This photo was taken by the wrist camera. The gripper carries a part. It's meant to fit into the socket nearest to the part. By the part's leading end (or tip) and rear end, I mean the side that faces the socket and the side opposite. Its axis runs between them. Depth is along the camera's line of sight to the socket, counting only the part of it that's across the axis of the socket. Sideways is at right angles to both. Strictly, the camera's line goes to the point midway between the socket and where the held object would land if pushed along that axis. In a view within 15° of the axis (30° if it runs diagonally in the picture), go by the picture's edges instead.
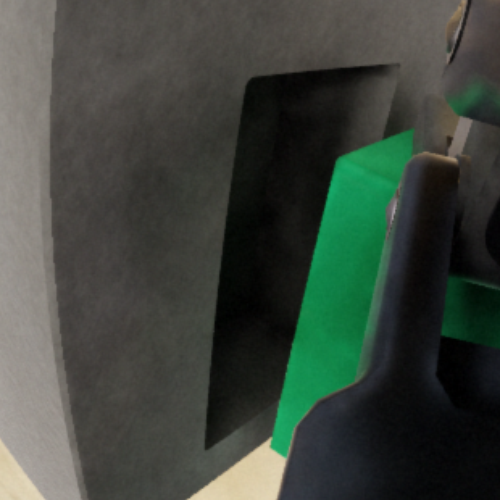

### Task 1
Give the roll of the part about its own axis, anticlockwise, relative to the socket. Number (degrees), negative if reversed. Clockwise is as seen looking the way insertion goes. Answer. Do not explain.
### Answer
0
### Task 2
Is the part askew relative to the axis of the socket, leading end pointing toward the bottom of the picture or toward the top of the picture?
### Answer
Down
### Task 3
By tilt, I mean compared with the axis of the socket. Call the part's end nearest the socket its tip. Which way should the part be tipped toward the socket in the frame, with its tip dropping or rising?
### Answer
rising
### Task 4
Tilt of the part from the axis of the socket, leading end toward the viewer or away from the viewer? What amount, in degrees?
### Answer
Toward, 4°
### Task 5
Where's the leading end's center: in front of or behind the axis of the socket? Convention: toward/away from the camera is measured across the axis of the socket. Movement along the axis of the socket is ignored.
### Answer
Behind
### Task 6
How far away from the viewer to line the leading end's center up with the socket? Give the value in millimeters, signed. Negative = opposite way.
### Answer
-13.7
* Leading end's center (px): x=343, y=295
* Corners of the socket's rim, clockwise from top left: x=247, y=77, x=401, y=62, x=323, y=367, x=204, y=452
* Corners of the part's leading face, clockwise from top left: x=335, y=157, x=426, y=122, x=348, y=373, x=268, y=449
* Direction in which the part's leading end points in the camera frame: [-0.84, -0.41, 0.36]
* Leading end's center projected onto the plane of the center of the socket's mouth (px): x=326, y=284
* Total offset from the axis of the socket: 13.7 mm
